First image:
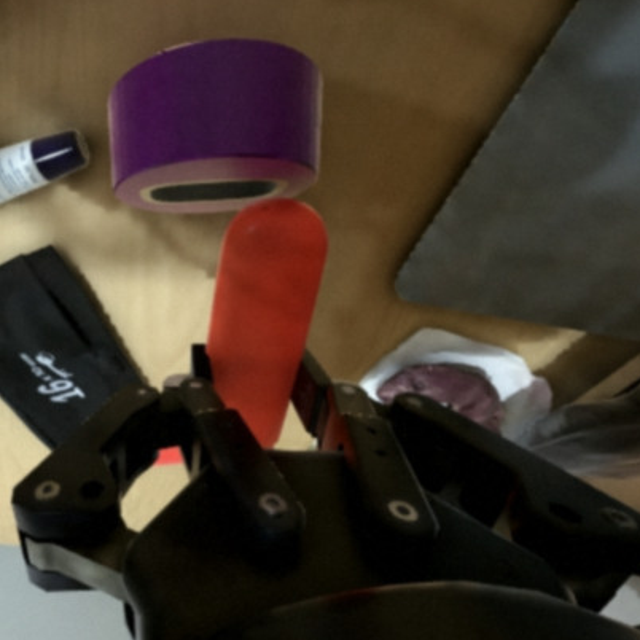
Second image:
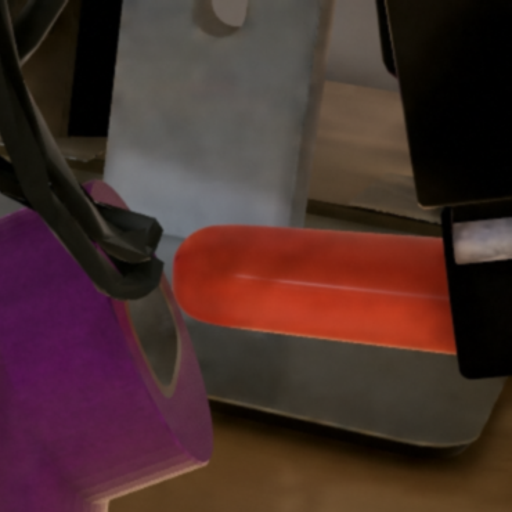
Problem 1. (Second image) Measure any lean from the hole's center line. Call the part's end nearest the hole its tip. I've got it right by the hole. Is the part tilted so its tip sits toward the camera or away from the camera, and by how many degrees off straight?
Tip toward the camera, 3°
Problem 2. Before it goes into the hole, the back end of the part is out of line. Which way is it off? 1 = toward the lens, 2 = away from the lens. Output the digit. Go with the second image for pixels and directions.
2
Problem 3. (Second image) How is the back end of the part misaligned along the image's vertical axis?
Tilted down
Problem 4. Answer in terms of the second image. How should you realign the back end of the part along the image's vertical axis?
Tilt it up
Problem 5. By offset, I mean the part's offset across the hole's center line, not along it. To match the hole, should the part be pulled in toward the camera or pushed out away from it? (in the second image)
Pulled in
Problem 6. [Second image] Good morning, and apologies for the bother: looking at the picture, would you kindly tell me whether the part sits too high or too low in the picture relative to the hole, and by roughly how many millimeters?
Too high, by 8.9 mm
